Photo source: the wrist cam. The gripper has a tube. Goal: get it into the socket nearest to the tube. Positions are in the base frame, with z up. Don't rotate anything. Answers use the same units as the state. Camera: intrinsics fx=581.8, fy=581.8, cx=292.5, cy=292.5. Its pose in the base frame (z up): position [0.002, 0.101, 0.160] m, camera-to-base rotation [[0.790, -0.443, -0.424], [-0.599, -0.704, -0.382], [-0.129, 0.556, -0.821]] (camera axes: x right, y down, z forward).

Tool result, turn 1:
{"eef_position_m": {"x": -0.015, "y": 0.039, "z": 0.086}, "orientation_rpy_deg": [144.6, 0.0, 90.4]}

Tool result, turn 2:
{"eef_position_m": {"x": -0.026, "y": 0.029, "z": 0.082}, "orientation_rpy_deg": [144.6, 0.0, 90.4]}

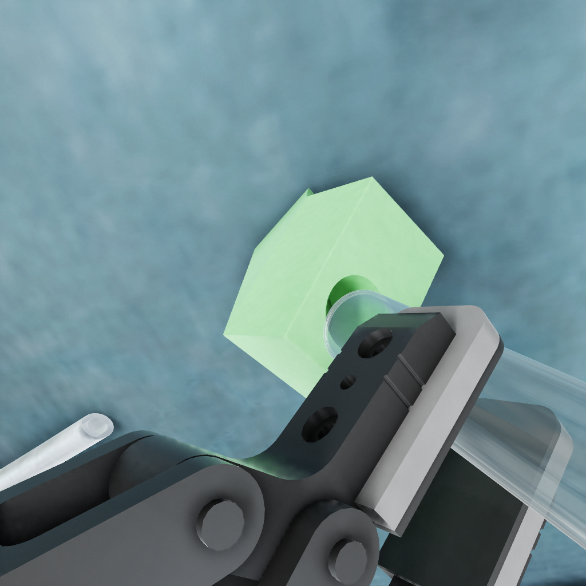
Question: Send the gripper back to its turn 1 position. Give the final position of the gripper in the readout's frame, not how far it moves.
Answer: {"x": -0.015, "y": 0.039, "z": 0.086}
